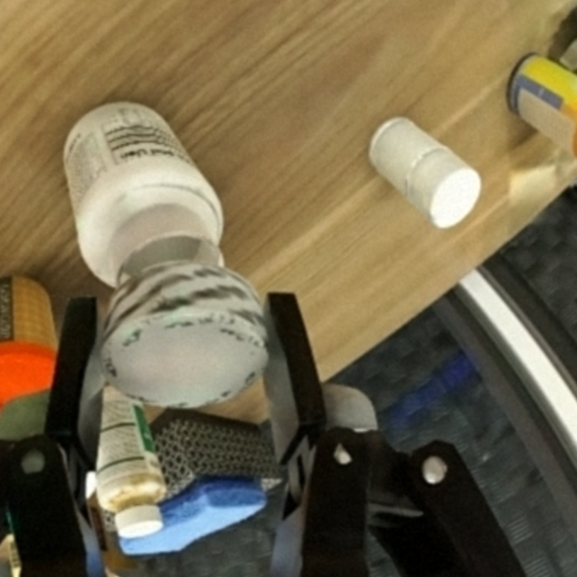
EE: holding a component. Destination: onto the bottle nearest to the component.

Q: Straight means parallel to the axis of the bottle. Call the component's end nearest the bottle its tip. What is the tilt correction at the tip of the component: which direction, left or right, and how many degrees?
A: Left, 14.4°
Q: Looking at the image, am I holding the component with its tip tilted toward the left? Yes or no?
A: No
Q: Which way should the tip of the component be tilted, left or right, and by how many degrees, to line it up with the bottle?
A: Left, 14.4 degrees
